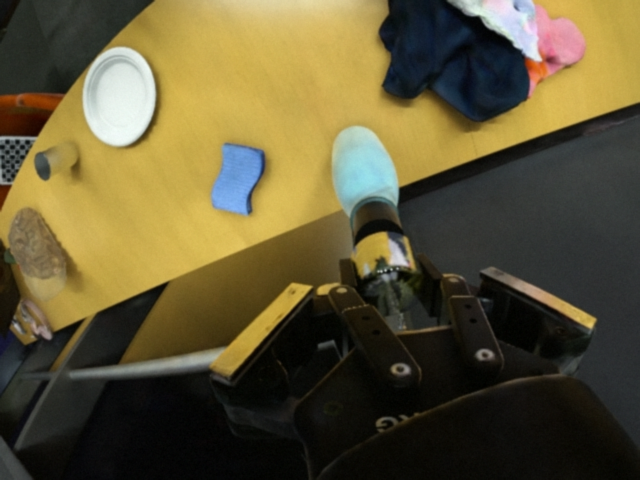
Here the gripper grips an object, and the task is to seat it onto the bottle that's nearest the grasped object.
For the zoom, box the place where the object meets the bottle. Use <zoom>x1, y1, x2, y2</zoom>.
<zoom>300, 180, 430, 310</zoom>
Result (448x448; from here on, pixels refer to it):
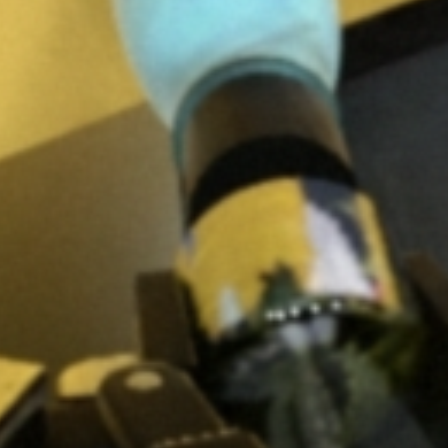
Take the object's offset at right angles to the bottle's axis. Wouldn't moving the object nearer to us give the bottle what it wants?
No
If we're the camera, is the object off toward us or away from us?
toward us
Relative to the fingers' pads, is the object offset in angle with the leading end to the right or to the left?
right
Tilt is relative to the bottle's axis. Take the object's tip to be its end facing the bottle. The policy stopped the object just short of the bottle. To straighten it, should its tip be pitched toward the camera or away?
Its tip should be pitched away from the camera.
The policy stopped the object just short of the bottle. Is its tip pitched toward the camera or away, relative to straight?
Its tip is pitched toward the camera.
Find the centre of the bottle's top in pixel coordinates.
(275,212)
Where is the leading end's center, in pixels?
(286,268)
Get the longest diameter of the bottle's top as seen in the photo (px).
174 px
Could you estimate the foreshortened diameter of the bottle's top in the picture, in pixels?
147 px
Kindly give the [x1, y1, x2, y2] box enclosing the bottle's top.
[187, 134, 361, 283]
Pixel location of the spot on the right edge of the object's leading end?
(395,243)
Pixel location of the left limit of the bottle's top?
(189,232)
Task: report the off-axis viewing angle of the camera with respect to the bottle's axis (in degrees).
32.8°
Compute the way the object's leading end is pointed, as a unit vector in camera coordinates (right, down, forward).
[0.02, -0.61, 0.79]
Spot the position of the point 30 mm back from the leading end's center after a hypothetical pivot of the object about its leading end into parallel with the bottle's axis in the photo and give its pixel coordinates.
(310,384)
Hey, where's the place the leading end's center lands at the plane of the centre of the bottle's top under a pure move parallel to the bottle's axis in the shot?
(272,204)
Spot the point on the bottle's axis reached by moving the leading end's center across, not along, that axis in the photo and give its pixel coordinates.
(289,277)
